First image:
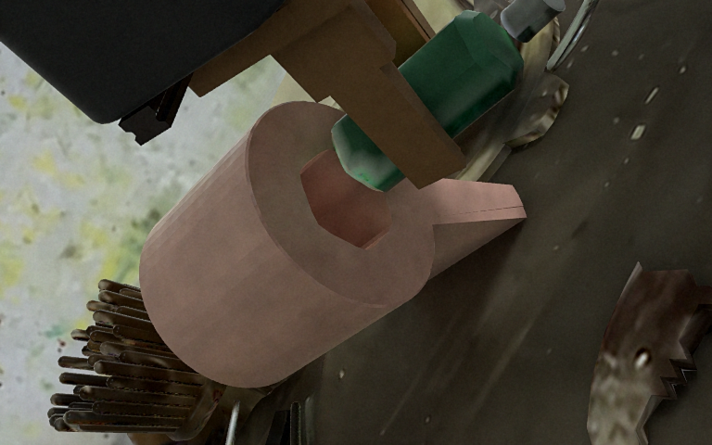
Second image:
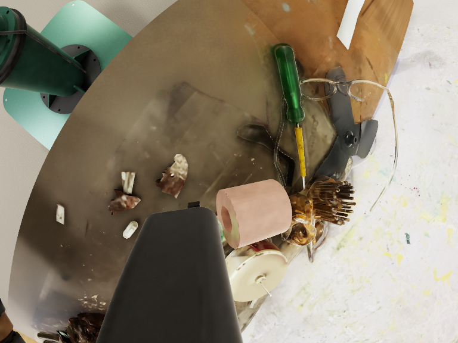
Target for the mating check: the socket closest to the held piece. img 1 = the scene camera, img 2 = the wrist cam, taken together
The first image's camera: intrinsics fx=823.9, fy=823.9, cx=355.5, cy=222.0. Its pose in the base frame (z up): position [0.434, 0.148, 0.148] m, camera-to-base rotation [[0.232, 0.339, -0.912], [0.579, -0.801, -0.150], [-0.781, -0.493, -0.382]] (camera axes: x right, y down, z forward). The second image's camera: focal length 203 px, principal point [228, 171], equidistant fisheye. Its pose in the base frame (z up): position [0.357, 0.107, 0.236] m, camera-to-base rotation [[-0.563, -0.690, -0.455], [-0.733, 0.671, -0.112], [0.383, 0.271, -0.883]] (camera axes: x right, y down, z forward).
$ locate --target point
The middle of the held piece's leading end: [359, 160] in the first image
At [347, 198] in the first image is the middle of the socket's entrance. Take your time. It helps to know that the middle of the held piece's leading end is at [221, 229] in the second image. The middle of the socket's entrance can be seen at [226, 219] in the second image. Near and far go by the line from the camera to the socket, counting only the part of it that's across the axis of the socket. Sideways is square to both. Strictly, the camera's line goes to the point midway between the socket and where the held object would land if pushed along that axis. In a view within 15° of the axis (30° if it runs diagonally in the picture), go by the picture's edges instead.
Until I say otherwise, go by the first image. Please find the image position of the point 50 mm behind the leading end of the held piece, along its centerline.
[498, 40]

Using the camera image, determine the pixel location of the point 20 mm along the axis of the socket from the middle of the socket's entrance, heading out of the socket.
[395, 159]

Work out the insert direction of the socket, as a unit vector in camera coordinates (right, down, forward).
[-0.61, 0.47, 0.64]

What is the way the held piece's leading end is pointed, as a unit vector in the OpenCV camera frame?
[-0.64, 0.51, 0.57]

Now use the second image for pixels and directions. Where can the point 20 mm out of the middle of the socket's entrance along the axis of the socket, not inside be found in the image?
[207, 224]

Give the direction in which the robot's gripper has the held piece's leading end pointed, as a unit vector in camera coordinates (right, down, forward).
[0.93, -0.23, 0.29]

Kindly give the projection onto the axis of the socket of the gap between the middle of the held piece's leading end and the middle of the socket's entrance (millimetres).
6.4 mm

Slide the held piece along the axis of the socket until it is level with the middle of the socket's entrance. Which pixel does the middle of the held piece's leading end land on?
[227, 227]

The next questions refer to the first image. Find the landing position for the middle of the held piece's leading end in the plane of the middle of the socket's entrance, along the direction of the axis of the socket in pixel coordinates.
[345, 172]

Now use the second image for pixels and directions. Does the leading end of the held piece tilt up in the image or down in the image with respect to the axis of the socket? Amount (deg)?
up, 2.8°

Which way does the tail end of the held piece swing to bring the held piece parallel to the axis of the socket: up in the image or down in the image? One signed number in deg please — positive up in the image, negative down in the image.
2.8

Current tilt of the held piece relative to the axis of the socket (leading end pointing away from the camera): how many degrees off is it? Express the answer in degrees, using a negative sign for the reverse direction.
-4.3
